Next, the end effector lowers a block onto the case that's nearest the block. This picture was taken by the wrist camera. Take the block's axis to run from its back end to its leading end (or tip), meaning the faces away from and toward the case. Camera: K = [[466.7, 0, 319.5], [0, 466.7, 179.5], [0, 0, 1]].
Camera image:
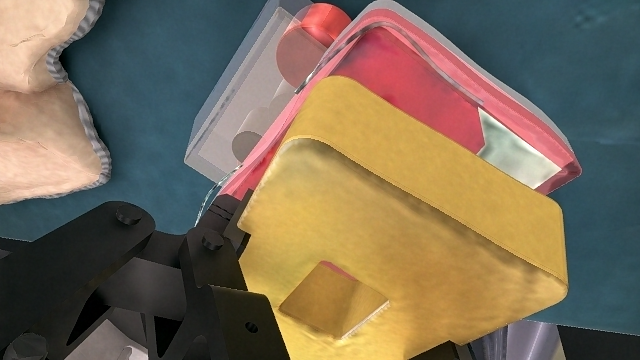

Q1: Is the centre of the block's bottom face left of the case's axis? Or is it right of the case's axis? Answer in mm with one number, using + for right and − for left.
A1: +0.6

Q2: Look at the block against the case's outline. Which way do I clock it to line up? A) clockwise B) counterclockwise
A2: A

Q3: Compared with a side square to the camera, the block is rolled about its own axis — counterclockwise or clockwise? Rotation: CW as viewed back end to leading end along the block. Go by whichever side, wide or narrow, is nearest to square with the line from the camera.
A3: clockwise

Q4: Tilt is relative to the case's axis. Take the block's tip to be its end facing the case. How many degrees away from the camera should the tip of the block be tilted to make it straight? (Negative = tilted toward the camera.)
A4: 12°

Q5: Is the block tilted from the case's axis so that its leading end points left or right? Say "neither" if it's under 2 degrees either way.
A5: right

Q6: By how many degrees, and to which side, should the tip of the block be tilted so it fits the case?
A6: 5° to the left
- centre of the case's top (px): [353, 214]
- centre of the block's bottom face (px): [349, 243]
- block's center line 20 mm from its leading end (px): [333, 294]
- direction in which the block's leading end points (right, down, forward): [0.29, -0.69, 0.67]
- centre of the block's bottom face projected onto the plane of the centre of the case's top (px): [355, 212]
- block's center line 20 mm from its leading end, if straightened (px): [340, 288]
